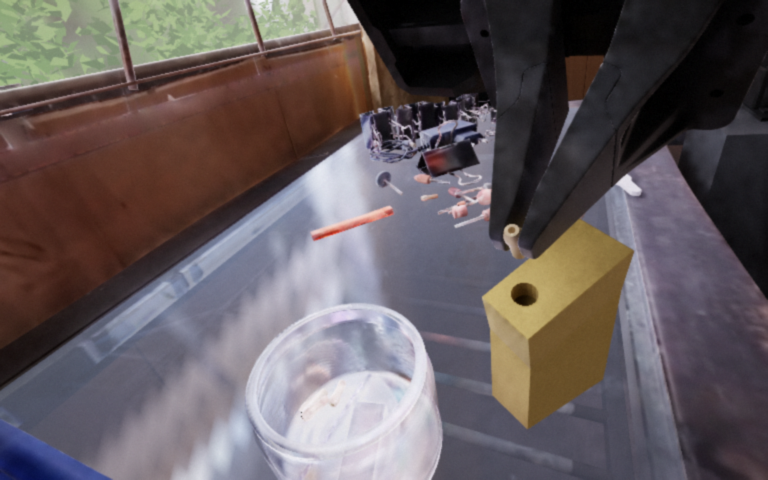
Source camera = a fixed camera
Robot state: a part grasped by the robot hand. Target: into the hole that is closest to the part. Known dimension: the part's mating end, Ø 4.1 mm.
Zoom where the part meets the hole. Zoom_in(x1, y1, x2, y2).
zoom_in(450, 200, 590, 340)
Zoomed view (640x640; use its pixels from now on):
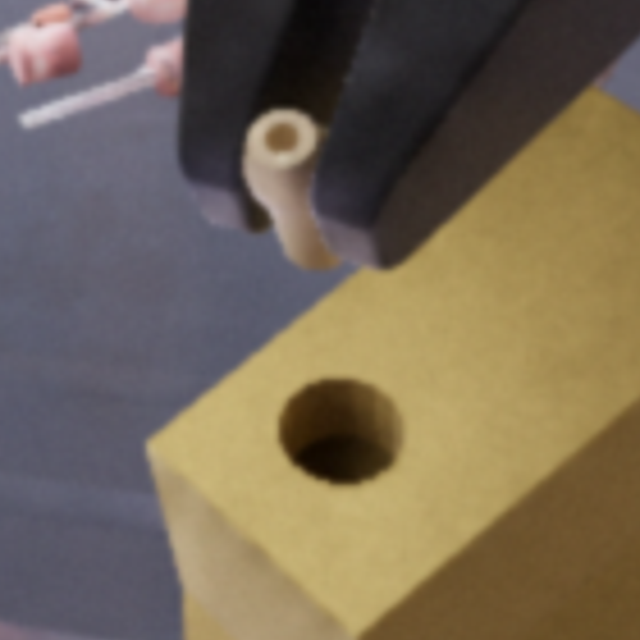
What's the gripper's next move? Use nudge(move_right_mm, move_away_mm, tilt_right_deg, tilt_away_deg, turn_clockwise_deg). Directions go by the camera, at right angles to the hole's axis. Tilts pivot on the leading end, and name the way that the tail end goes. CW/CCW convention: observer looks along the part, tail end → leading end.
nudge(0.5, 0.4, 6, 10, 0)
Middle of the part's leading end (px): (319, 245)
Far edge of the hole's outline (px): (336, 377)
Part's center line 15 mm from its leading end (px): (283, 142)
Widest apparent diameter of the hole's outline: 127 px
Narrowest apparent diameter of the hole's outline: 104 px
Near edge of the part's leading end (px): (322, 275)
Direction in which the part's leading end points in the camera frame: [0.43, 0.43, 0.79]
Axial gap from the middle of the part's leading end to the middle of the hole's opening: 25.9 mm
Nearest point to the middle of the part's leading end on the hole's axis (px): (326, 239)
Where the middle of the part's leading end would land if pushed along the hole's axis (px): (334, 435)
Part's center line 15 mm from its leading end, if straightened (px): (307, 100)
